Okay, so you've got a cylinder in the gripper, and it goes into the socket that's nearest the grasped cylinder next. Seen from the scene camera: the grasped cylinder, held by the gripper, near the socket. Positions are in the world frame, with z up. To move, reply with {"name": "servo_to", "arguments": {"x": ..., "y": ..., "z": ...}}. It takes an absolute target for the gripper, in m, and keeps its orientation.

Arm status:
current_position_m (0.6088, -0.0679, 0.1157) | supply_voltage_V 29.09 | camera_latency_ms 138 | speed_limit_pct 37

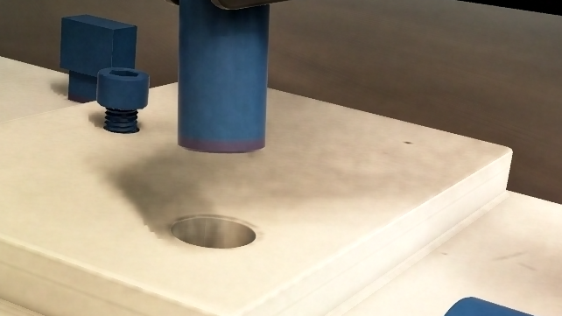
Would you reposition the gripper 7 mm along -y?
{"name": "servo_to", "arguments": {"x": 0.6088, "y": -0.0749, "z": 0.1157}}
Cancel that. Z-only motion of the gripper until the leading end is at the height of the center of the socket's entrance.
{"name": "servo_to", "arguments": {"x": 0.6088, "y": -0.0679, "z": 0.0943}}
